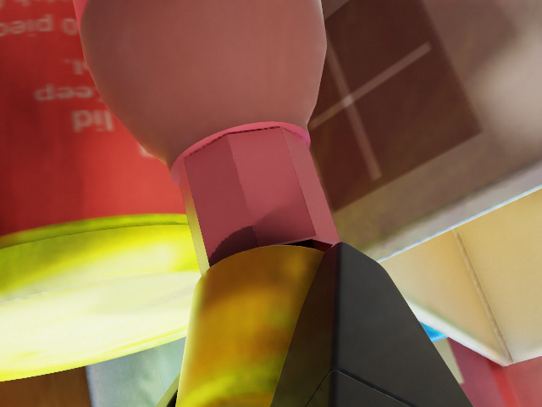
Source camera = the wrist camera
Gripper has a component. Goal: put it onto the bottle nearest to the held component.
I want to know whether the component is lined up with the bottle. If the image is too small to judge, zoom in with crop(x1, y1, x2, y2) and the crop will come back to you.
crop(130, 87, 450, 407)
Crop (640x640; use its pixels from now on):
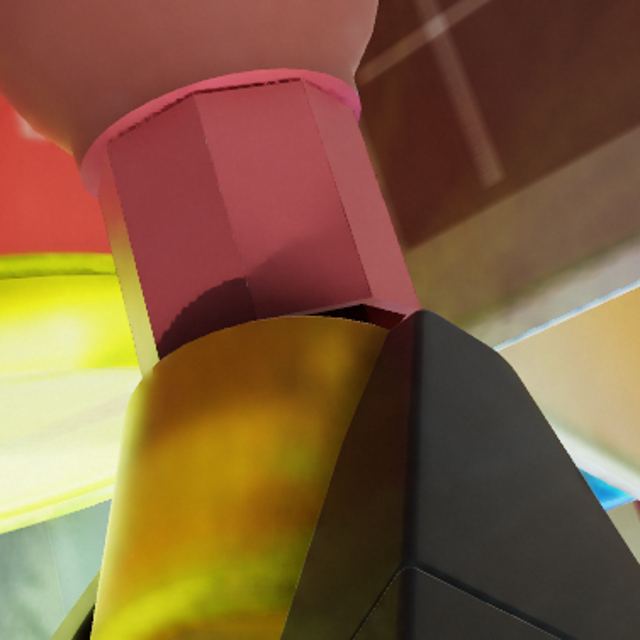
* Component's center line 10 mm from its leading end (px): (306, 513)
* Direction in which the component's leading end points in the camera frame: [0.03, -0.70, 0.71]
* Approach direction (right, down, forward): [-0.27, -0.90, 0.34]
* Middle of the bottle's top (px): (283, 354)
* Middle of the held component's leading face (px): (307, 420)

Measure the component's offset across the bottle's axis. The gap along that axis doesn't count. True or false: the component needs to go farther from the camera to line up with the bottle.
True

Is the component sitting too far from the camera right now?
No

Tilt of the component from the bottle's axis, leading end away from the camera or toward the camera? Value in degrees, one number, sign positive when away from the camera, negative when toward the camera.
26.7

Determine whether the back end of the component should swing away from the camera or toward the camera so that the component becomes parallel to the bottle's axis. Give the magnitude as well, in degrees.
Away, 26.7 degrees
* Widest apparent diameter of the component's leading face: 351 px
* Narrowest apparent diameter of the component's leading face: 209 px

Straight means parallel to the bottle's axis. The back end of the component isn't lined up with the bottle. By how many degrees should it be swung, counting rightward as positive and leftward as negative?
+13.9°

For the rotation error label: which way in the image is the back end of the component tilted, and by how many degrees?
Left, 13.9°
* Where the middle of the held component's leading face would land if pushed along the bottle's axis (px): (285, 344)
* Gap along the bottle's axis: 8 mm
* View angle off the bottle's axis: 75.9 degrees
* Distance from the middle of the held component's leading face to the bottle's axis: 4 mm
